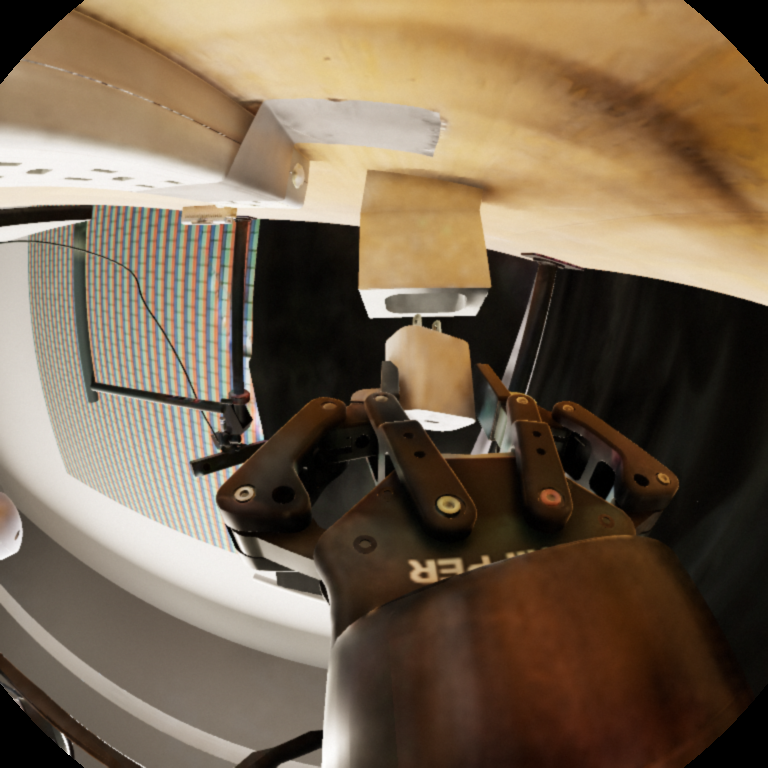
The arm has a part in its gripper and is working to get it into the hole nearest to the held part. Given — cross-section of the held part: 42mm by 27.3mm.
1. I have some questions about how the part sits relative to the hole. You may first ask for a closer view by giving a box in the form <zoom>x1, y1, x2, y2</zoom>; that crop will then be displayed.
<zoom>320, 260, 540, 480</zoom>
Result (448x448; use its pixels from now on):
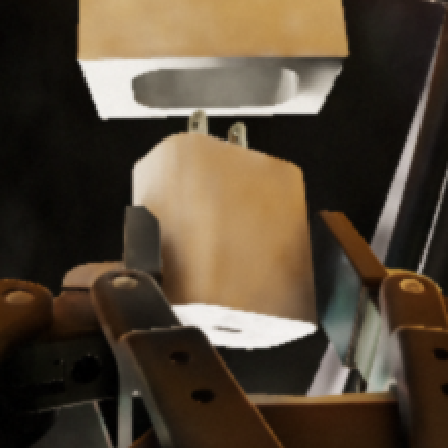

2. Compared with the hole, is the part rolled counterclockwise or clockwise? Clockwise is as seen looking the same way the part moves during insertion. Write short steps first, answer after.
Across its leading end, its midline runs from [194, 111] to [238, 126]
Matched to the hole, that would run from [190, 119] to [243, 118]
So it's rolled about 33° clockwise
Final answer: clockwise

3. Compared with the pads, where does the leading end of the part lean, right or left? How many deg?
0 deg

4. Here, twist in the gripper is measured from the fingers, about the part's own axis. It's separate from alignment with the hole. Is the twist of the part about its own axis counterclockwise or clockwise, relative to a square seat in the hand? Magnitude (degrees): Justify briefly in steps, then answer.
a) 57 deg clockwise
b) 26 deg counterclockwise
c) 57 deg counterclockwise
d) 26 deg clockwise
Across its leading end, its midline runs from [194, 111] to [238, 126]
Square in the fingers, that would run from [190, 117] to [243, 120]
So it's rolled about 26° clockwise
Final answer: d

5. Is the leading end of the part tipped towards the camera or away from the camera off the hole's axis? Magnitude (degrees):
14 deg away

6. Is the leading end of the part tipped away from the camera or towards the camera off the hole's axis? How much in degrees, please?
14 deg away

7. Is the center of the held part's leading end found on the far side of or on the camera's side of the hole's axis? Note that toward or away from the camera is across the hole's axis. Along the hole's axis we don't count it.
far side

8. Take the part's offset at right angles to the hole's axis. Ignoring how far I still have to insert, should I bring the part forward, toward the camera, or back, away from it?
I should bring it forward.
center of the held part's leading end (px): [216, 119]
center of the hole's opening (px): [215, 89]
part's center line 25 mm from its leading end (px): [221, 203]
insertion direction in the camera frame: [-0.01, -0.99, 0.15]
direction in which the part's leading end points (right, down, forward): [0.01, -0.93, 0.38]
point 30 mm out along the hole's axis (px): [219, 201]
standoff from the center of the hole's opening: 6.0 mm
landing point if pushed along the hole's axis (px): [215, 98]
